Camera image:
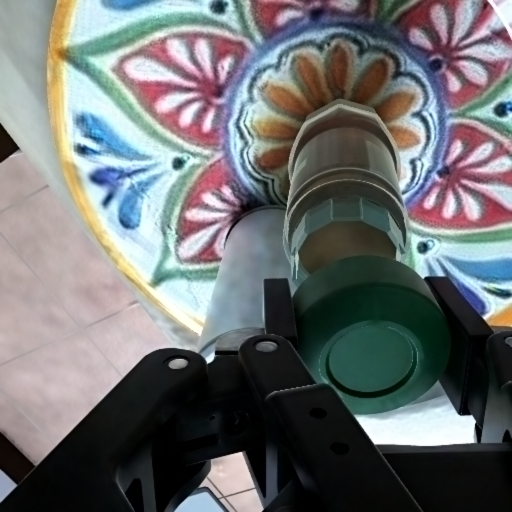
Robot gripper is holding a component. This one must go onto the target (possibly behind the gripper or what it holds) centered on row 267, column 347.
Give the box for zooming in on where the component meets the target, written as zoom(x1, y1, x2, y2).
zoom(180, 160, 440, 420)
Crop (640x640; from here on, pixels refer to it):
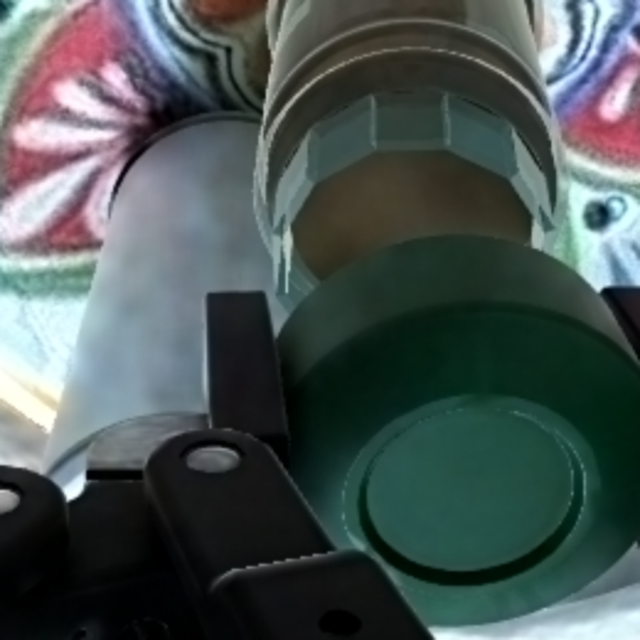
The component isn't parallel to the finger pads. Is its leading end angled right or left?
right
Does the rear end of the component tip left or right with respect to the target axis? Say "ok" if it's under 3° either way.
right
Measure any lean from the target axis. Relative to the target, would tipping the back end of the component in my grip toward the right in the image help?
No
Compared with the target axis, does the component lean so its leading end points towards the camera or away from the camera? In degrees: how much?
away, 1°
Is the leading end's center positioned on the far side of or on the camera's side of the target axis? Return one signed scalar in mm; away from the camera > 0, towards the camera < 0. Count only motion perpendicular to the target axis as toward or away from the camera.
3.4
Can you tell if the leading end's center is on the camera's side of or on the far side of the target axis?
far side
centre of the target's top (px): [412, 265]
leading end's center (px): [443, 392]
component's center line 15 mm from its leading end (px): [465, 477]
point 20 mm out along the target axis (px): [417, 360]
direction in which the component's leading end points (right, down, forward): [0.00, -0.48, 0.88]
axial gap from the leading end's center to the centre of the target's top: 21.3 mm
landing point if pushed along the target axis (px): [435, 287]
